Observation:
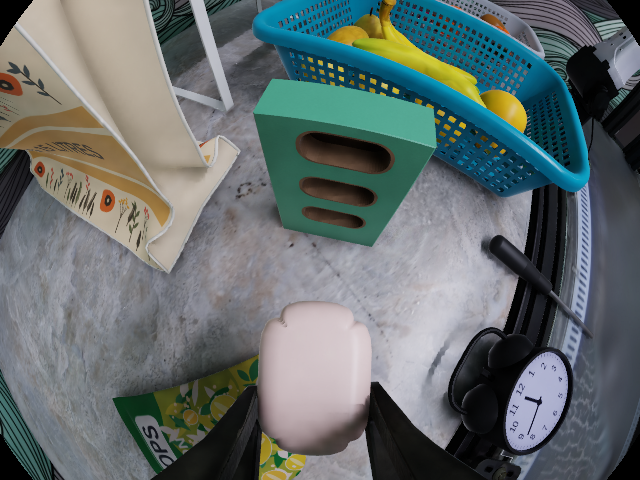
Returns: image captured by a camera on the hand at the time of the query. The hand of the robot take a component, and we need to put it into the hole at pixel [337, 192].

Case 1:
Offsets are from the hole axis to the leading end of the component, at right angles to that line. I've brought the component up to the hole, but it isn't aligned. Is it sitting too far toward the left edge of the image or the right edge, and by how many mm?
The right edge, 1.4 mm

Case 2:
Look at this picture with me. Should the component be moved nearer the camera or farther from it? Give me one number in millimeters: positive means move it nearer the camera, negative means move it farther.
-29.0 mm

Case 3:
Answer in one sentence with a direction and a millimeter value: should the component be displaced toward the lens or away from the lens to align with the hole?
It should be displaced 29.0 mm away from the lens.

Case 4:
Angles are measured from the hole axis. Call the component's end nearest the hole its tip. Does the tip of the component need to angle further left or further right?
Further right

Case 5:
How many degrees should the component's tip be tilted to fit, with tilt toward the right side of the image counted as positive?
10°

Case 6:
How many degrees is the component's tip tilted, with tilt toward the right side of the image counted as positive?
-10°
